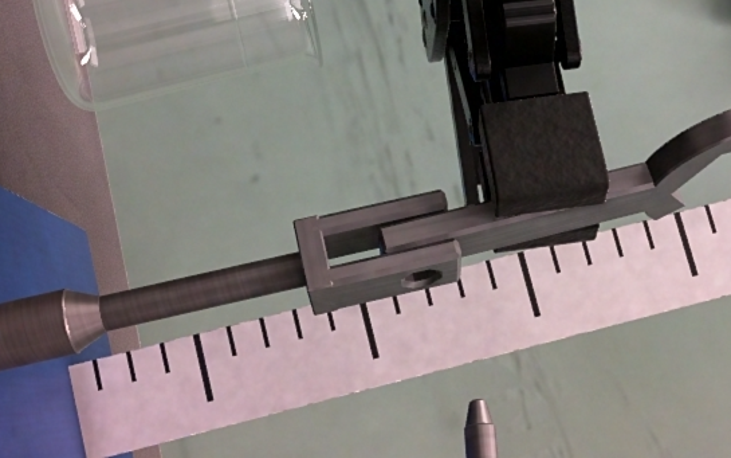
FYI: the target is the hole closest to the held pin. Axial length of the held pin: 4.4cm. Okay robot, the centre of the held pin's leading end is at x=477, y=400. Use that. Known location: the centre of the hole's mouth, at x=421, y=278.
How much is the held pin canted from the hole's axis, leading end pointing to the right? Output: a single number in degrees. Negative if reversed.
10

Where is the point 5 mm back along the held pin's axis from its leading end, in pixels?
x=480, y=432

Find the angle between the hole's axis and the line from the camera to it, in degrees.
69°

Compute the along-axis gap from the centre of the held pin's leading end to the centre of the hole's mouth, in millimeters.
22.3 mm

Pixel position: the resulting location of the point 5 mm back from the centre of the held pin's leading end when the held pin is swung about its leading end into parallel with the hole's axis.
x=485, y=431

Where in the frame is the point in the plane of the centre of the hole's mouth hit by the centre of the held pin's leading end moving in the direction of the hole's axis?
x=443, y=272
